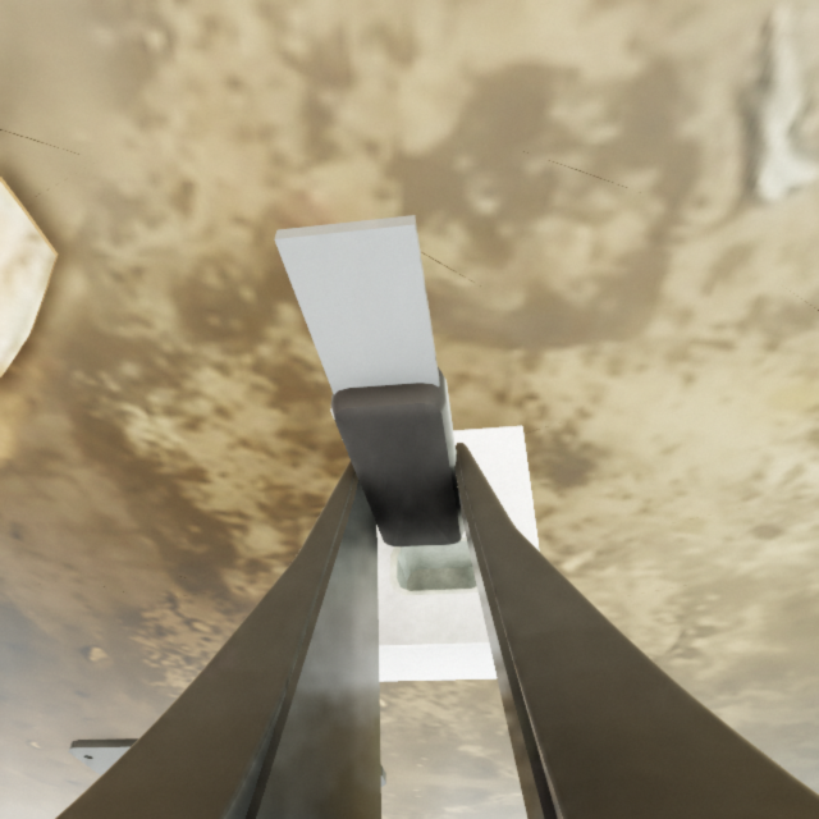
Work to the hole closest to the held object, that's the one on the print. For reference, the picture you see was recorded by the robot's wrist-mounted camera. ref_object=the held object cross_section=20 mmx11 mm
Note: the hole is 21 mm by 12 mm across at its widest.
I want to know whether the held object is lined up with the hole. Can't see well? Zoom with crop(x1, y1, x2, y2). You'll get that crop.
crop(270, 340, 580, 650)
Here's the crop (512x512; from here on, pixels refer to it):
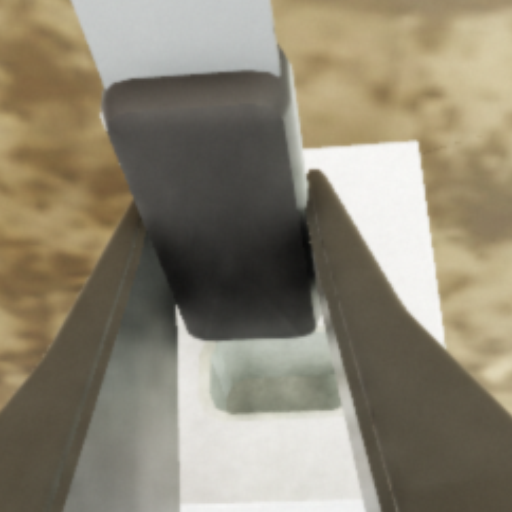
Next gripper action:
Move the held object 1.5 mm right and 7.9 mm closer to the camera. Then guide it straight in.
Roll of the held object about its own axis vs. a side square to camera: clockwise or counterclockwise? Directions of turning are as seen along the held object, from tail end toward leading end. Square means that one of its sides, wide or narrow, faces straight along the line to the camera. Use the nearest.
Clockwise
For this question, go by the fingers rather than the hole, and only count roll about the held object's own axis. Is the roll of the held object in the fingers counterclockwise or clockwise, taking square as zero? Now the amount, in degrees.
6° clockwise
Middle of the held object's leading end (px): (255, 312)
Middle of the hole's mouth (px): (281, 372)
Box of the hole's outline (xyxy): [209, 331, 355, 414]
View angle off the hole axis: 23°
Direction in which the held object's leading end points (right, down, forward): [0.14, 0.61, 0.78]
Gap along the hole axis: 4.5 mm
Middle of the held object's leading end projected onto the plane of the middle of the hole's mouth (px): (258, 326)
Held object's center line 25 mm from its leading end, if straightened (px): (230, 224)
